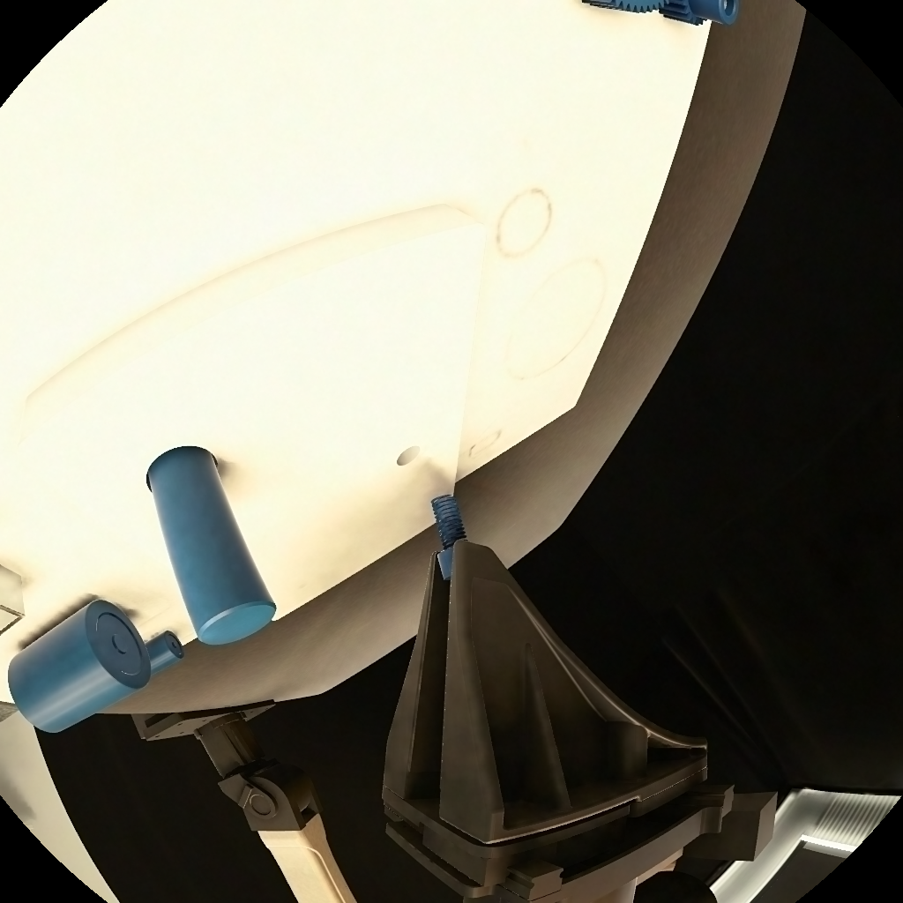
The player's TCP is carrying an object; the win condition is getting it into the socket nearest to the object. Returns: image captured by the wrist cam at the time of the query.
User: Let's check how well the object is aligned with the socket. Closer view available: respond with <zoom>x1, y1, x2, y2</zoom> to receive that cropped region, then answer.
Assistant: <zoom>360, 410, 510, 560</zoom>
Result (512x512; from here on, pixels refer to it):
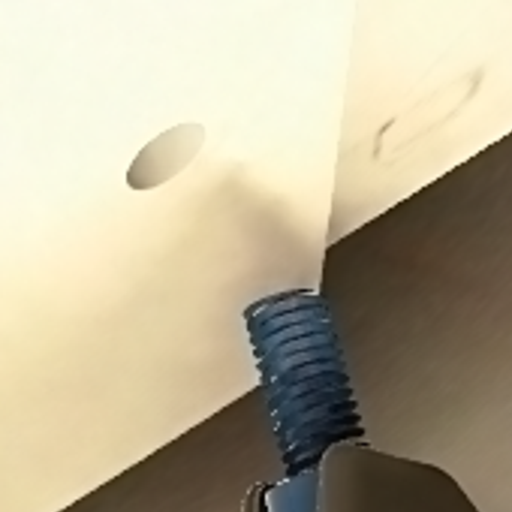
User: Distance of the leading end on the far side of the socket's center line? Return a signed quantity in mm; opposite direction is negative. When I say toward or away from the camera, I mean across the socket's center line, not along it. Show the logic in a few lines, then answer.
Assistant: Leading end at [284, 304], socket at [167, 157]
Gap along the axis ≈ 18.0 mm
Pushed straight in, it lands at [178, 170]
Its miss has a component of 16.7 px further from the camera
Scale that way ≈ 4.66 px/mm
Offset = 16.7 / 4.66 = 3.6 mm
Answer: +3.6
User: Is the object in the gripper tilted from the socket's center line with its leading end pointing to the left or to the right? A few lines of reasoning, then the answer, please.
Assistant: Leading end at [284, 304]
10 mm back along its center line: [312, 404]
If it were straight, that would be at [348, 384]
The difference has a component of 40.2 px to the left
At about 10.9 px/mm, that's 40.2 / 10.9 = 3.7 mm
Its tail end leans asin(3.7 / 10) = 22° that way, so its leading end points to the right
Answer: Right
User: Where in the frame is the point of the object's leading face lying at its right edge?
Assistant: [325, 291]
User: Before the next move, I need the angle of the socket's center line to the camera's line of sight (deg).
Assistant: 62°
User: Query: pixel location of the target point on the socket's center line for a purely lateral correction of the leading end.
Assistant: [275, 294]
